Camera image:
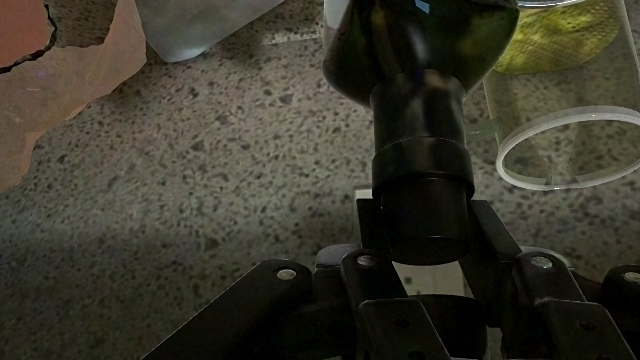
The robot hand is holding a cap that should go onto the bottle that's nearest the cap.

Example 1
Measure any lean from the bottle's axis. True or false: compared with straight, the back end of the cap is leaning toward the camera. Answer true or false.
false
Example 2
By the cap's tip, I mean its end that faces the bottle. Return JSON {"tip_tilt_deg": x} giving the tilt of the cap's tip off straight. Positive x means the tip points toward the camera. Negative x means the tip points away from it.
{"tip_tilt_deg": 2}
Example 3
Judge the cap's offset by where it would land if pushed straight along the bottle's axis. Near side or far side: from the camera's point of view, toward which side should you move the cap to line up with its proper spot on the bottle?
Near side
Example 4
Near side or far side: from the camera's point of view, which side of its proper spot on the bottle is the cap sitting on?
Far side
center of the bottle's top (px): [426, 252]
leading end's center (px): [428, 305]
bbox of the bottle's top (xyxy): [382, 237, 471, 266]
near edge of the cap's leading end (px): [427, 293]
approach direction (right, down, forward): [0.03, -0.89, 0.45]
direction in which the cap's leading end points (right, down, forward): [0.02, -0.90, 0.43]
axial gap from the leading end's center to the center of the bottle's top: 13.7 mm
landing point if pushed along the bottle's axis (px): [425, 259]
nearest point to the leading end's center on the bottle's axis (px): [429, 300]
